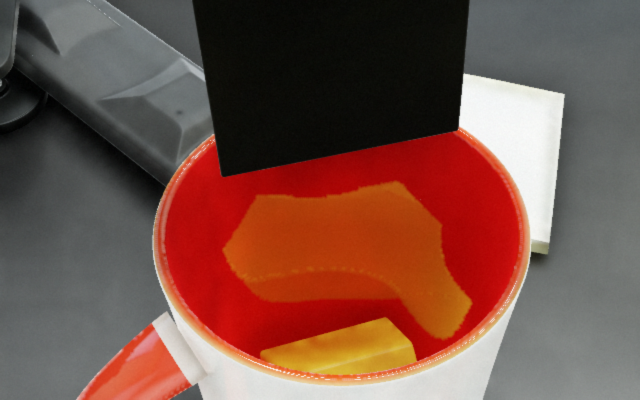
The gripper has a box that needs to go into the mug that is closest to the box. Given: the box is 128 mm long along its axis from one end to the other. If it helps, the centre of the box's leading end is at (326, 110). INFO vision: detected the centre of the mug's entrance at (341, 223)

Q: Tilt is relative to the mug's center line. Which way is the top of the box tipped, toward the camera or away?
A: toward
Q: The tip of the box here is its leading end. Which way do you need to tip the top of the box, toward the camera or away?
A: away
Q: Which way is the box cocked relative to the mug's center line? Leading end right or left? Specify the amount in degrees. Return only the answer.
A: left, 1°
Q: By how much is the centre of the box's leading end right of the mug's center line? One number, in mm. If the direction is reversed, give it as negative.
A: -3.0
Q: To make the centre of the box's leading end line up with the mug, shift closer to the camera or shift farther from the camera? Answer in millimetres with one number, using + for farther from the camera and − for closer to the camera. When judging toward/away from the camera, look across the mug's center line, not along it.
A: -11.5
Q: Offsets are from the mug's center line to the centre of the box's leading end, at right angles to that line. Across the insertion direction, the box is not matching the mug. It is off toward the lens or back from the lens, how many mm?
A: Back from the lens, 11.5 mm.
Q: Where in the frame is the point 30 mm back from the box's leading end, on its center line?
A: (325, 10)
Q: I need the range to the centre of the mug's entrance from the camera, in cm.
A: 28.0 cm
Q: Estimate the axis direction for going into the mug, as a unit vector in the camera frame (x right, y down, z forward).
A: [0.02, 0.66, 0.75]
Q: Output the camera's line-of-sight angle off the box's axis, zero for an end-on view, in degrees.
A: 44°
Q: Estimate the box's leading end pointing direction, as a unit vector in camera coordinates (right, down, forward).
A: [0.01, 0.63, 0.77]
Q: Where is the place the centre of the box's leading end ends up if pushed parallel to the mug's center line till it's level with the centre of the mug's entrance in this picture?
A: (327, 187)
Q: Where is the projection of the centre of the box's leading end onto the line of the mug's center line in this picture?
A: (340, 146)
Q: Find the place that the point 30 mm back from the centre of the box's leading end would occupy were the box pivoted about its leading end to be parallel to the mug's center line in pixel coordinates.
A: (323, 7)
